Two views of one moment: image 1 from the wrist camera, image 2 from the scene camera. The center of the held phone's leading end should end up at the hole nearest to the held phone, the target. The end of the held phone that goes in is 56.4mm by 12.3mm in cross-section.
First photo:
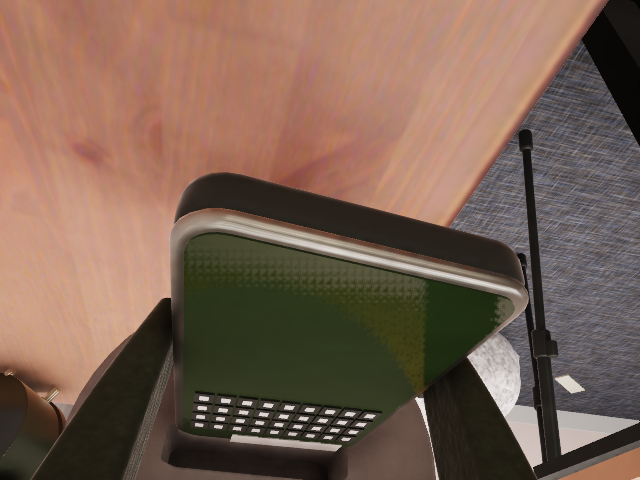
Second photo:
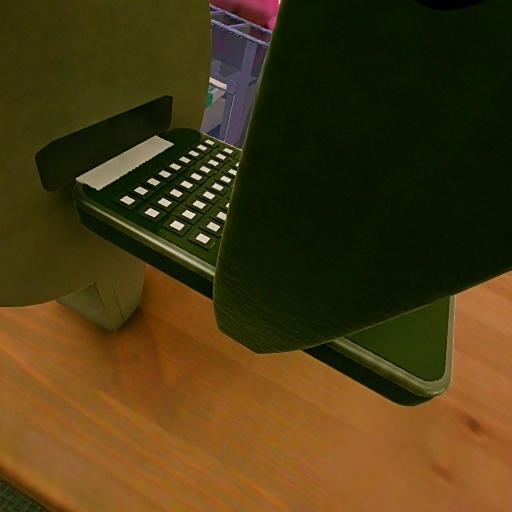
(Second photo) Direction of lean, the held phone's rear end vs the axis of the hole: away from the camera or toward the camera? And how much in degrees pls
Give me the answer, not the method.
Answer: Toward, 1°
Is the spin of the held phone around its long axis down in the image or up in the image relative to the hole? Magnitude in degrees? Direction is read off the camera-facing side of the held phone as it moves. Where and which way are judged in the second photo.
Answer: Down, 1°
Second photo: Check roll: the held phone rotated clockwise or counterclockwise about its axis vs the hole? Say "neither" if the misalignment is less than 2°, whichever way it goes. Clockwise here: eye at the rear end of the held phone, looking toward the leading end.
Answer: neither
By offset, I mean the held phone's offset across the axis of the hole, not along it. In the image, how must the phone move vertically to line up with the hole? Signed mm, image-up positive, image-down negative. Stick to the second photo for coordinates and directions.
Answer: +6.2 mm
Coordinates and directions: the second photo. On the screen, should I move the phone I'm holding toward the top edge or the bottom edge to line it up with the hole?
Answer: top
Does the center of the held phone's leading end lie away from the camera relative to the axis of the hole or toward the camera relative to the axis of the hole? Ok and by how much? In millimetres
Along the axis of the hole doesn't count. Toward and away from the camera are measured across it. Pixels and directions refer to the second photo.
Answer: Away, 2.0 mm
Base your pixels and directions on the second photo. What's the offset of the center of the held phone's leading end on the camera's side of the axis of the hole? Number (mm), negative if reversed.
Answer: -2.0
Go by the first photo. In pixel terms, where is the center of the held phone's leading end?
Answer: (269, 427)
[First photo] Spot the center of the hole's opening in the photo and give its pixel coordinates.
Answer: (258, 451)
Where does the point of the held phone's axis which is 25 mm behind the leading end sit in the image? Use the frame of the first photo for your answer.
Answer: (282, 399)
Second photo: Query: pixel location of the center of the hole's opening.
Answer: (120, 135)
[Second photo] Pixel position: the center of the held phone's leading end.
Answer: (130, 163)
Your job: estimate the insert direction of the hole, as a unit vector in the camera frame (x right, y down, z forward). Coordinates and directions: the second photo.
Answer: [-0.89, -0.44, 0.07]
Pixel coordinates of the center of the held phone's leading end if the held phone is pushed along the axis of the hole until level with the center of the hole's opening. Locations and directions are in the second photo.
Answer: (116, 156)
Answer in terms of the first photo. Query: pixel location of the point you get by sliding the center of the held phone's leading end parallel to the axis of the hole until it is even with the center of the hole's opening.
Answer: (267, 432)
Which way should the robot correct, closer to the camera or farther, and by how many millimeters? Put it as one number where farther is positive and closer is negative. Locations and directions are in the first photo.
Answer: -6.5 mm
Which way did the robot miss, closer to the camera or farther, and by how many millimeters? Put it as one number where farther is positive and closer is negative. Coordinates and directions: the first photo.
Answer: +6.5 mm
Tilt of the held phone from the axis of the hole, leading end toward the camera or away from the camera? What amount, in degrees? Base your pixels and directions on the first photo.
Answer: Away, 1°
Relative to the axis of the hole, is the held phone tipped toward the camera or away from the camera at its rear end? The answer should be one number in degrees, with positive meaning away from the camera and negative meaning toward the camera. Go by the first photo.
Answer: -1
